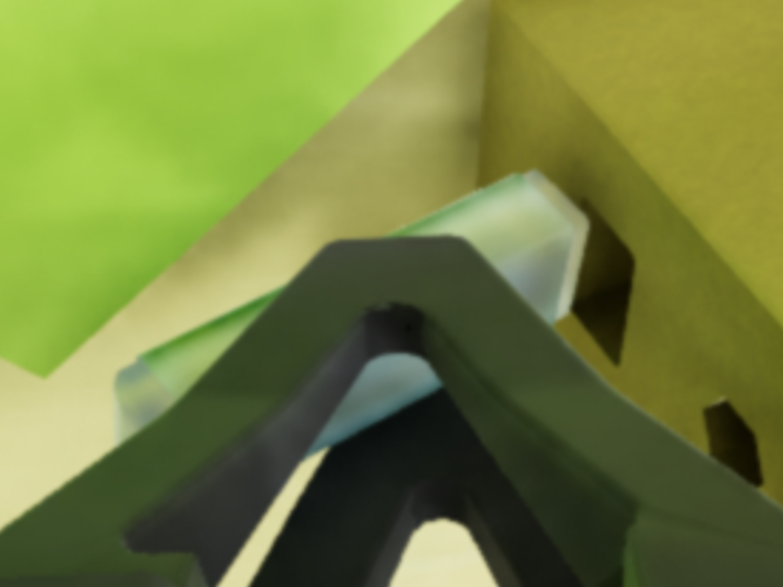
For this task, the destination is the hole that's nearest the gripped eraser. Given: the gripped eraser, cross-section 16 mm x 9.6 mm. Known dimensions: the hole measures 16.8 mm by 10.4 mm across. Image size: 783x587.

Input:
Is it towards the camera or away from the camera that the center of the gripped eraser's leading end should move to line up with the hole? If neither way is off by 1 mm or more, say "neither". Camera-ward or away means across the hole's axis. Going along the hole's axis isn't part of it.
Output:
Towards
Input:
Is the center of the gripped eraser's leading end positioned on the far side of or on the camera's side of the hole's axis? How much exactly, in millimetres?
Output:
2.1 mm to the far side
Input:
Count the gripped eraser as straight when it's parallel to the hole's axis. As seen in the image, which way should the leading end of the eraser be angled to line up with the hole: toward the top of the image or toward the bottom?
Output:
bottom
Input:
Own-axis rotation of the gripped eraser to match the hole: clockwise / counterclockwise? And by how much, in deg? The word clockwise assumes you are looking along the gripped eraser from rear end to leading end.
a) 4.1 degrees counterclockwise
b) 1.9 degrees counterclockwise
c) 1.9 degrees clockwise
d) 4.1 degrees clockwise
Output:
a
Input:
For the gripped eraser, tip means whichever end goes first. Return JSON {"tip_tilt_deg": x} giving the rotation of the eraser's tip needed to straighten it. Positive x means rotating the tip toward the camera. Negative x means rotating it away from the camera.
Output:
{"tip_tilt_deg": 6.5}
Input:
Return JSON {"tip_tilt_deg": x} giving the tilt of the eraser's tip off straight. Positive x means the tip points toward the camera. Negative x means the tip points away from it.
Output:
{"tip_tilt_deg": -6.5}
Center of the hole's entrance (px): [600, 283]
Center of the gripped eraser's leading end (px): [556, 240]
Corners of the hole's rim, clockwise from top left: [582, 192], [636, 257], [618, 371], [567, 306]
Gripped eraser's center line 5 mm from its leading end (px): [519, 259]
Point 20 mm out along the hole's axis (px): [430, 346]
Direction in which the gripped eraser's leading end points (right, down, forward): [0.79, -0.38, 0.49]
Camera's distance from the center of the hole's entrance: 20.7 cm
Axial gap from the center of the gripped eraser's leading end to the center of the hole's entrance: 2.1 mm
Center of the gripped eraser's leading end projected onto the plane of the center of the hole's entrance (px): [573, 234]
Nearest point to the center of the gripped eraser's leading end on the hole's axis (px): [583, 289]
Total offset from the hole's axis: 6.1 mm
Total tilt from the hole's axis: 9.1 degrees
